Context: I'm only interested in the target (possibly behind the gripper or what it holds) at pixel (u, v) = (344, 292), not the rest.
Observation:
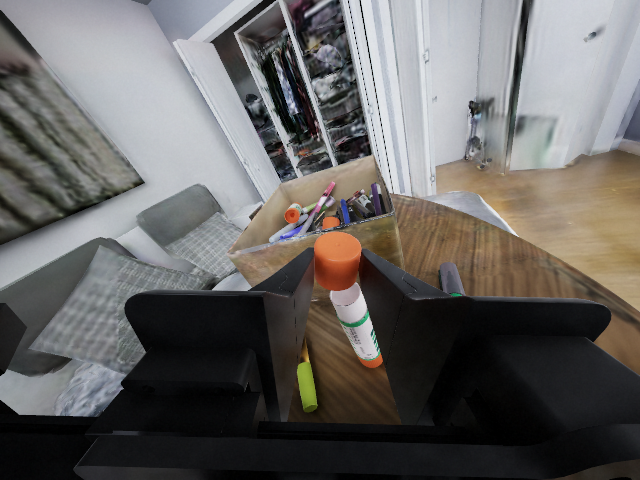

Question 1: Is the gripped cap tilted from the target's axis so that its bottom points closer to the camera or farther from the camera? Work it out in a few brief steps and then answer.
Bottom at (335,273)
20 mm back along its center line: (337,249)
If it were straight, that would be at (324,249)
The difference has a component of 2.8 px closer to the camera
At about 1.08 px/mm, that's 2.8 / 1.08 = 2.6 mm
Its upper end leans asin(2.6 / 20) = 7° that way, so its bottom points farther from the camera
Answer: farther
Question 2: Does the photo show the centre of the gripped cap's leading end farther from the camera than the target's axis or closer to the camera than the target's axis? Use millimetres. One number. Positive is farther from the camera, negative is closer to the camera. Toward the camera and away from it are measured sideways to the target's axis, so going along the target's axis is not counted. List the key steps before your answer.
Bottom at (335,273), target at (344,292)
Gap along the axis ≈ 26.7 mm
Pushed straight on, it lands at (346,300)
Its miss has a component of 7.9 px closer to the camera
Scale that way ≈ 1.16 px/mm
Offset = 7.9 / 1.16 = 6.8 mm
Answer: -6.8
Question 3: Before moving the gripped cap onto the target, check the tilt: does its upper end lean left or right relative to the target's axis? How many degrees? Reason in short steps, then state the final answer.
Bottom at (335,273)
20 mm back along its center line: (337,249)
If it were straight, that would be at (324,249)
The difference has a component of 11.7 px right
At about 1.82 px/mm, that's 11.7 / 1.82 = 6.4 mm
Its upper end leans asin(6.4 / 20) = 19° that way, so its bottom points left
Answer: right, 19°
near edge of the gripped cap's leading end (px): (341,290)
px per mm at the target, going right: 1.4
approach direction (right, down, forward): [0.34, 0.77, 0.54]
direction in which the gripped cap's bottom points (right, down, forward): [0.00, 0.79, 0.62]
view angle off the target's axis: 40°
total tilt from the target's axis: 20°
